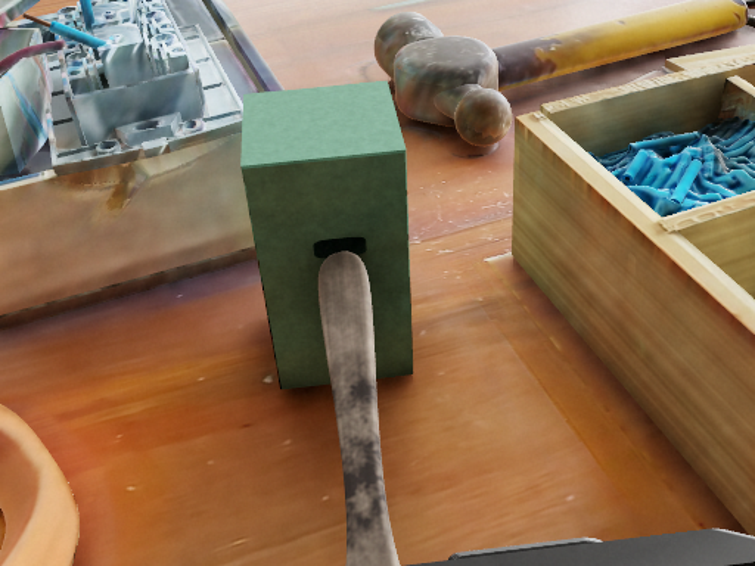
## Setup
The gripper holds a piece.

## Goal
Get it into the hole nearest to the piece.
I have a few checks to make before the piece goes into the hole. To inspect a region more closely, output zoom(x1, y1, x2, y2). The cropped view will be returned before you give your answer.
zoom(220, 180, 460, 420)
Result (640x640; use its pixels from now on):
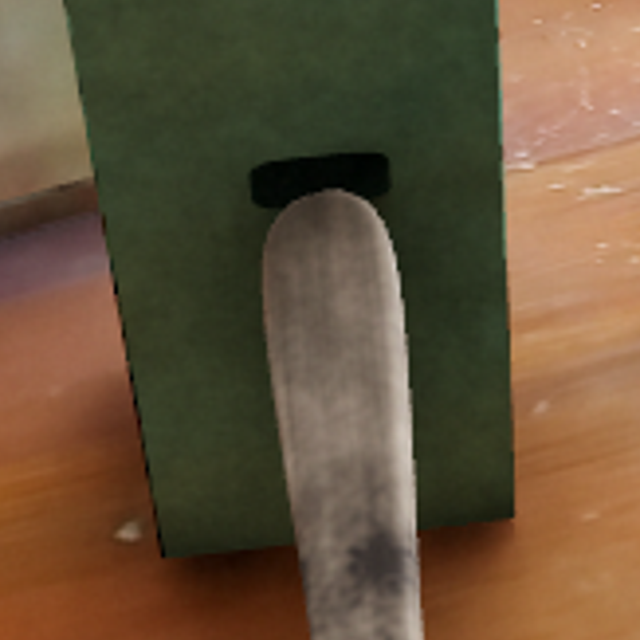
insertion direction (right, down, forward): [-0.11, -0.62, 0.78]
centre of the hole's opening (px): (320, 180)
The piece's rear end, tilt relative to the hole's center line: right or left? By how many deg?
left, 1 degree
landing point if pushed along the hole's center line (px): (319, 181)
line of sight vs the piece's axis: 45 degrees
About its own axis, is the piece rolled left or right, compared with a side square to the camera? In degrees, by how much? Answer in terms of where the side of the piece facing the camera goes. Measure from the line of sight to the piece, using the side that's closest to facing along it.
left, 10 degrees
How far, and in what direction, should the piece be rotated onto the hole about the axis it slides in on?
10 degrees clockwise
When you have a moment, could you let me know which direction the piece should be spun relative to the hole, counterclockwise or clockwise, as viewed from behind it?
Clockwise
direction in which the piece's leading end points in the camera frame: [-0.10, -0.73, 0.68]
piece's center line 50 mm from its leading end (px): (362, 599)
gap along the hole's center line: 4 mm
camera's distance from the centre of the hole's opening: 23.6 cm
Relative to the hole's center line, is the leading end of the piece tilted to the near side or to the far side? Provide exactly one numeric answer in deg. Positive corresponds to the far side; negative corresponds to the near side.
-8
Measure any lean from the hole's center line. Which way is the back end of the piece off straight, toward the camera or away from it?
Away from the camera, by 8°.
